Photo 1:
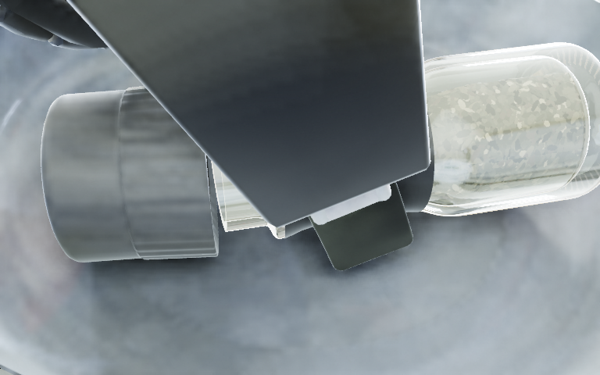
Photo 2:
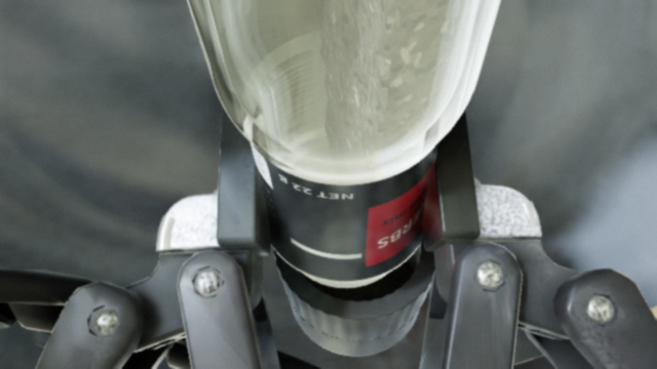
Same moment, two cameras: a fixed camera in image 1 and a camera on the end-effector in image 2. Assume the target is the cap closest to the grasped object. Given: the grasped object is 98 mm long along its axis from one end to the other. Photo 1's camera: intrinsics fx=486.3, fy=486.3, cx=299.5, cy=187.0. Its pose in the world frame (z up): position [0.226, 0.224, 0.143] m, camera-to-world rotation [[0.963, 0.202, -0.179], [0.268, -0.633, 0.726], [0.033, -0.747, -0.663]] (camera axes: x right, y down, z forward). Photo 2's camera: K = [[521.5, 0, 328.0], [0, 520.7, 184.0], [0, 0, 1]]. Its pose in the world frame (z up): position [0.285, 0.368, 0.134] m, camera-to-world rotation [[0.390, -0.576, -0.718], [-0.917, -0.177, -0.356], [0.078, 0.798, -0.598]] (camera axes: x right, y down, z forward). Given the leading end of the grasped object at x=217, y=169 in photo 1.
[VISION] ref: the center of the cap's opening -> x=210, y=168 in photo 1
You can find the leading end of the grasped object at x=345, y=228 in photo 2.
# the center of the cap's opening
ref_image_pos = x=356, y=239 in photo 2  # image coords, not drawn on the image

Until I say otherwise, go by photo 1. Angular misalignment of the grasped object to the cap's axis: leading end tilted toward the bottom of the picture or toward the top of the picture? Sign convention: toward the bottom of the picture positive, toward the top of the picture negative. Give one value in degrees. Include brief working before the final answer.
Leading end at x=217, y=169
50 mm back along its center line: x=401, y=144
If it were straight, that would be at x=400, y=155
The difference has a component of 11.6 px toward the top of the picture
At about 3.66 px/mm, that's 11.6 / 3.66 = 3.2 mm
Its tail end leans asin(3.2 / 50) = 4° that way, so its leading end points toward the bottom of the picture
Answer: 4
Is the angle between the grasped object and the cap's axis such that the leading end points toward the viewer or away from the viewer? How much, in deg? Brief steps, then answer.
If it were straight, the grasped object would be seen about 88° from end-on
It's seen about 86° from end-on
Its tail end leans 88 - 86 = 2° toward the viewer, so its leading end points away from the viewer
Answer: away, 2 deg
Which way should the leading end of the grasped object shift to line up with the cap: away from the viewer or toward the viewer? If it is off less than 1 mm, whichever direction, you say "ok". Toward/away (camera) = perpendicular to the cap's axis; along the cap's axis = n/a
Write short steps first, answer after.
Photo 1: leading end at x=217, y=169, cap at x=210, y=168
Photo 2: leading end at x=345, y=228, cap at x=356, y=239
Let g be the gap along the axis, d the offset away from photo 1's camera, and s the offset downward in photo 1
s ≈ 0.3 mm
In photo 1 it looks 1.6 mm out along the axis: 1.0 g + 0.04 d = 1.6
In photo 2 it looks -3.1 mm across the axis (right is positive): -0.86 d + 0.51 s = -3.1
Solving: g = 1.4 mm, d = 3.8 mm
Answer: toward
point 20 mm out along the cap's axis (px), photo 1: x=289, y=162
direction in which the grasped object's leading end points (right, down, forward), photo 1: [-0.99, 0.14, -0.09]
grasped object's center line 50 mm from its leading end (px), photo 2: x=345, y=102
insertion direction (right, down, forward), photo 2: [0.02, 0.60, 0.80]
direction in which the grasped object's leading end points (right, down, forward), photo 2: [0.03, 0.54, 0.84]
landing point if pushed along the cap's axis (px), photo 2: x=345, y=231
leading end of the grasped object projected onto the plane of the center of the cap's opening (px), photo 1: x=211, y=169
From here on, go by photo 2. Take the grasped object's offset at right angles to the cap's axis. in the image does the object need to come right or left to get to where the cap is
right
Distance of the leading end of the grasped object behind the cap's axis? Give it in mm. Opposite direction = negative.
2.3
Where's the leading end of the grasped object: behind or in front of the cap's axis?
behind
